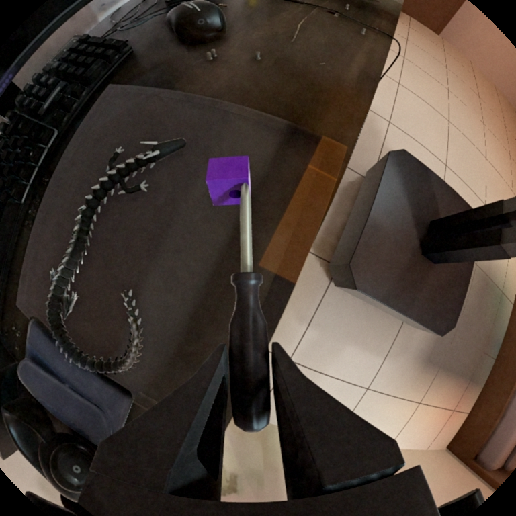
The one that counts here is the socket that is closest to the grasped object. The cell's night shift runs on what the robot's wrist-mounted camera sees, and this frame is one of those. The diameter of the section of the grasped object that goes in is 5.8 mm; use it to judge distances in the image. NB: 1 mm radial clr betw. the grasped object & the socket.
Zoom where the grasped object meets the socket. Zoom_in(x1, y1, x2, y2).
zoom_in(210, 140, 310, 240)
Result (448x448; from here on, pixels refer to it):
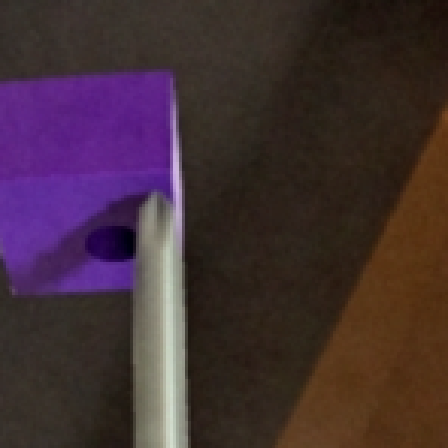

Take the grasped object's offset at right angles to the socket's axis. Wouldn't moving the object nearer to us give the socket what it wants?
No

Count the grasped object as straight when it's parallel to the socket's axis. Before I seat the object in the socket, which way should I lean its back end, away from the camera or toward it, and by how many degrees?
Toward the camera, by 9 degrees.

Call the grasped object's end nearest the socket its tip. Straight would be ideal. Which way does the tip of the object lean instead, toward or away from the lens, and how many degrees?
Toward the lens, 9°

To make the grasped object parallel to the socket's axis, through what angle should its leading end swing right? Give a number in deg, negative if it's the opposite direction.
1

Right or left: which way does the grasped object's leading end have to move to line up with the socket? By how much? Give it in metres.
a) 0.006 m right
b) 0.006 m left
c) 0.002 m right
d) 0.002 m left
b

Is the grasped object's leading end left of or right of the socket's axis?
right
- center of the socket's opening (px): (113, 243)
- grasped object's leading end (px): (157, 194)
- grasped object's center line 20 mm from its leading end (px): (159, 335)
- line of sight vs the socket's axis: 50 deg
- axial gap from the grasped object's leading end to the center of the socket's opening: 0.000 m
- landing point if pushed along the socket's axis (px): (157, 193)
